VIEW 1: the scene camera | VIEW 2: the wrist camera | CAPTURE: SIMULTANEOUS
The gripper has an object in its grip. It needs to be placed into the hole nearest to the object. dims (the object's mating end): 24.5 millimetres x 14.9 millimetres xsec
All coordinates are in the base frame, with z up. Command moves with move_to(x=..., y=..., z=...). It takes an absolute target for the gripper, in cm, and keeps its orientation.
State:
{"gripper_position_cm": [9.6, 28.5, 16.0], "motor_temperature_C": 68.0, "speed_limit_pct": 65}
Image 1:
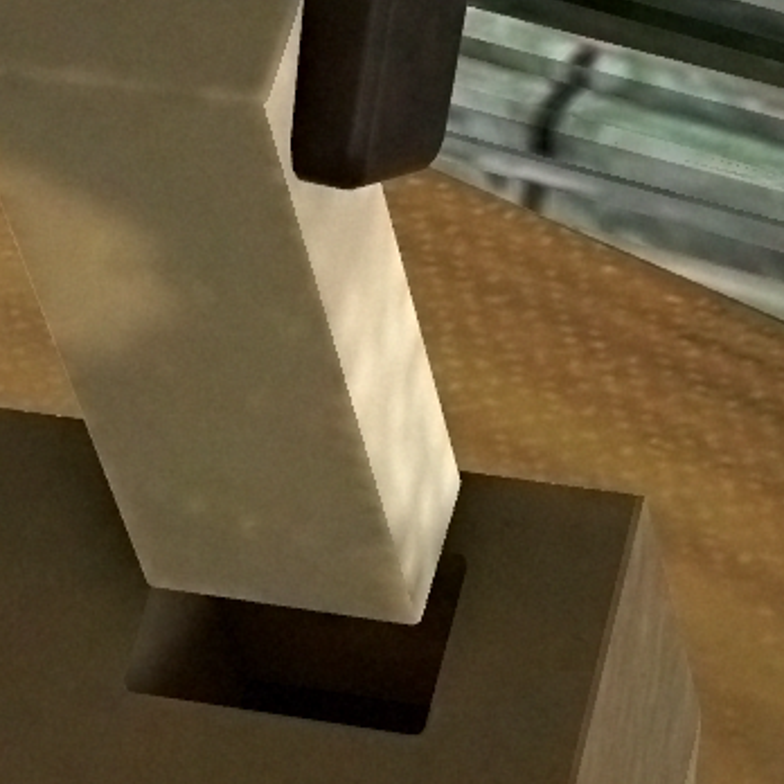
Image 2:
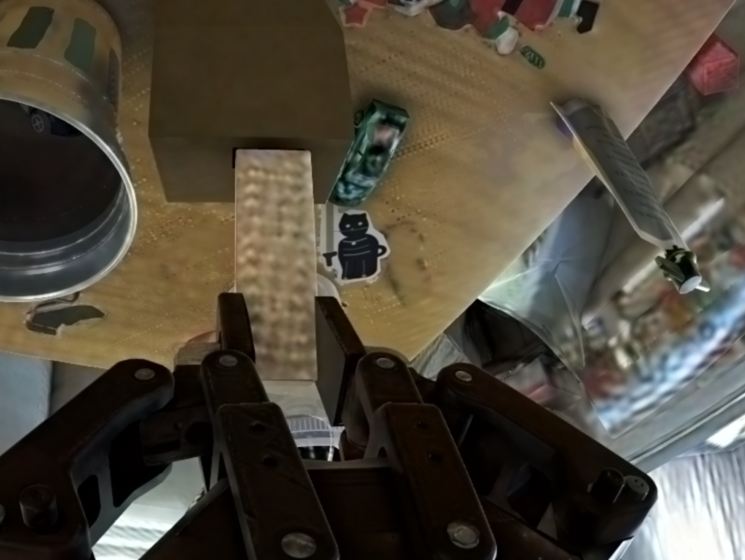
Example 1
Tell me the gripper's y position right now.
28.5
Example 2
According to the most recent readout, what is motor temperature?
68.0 C
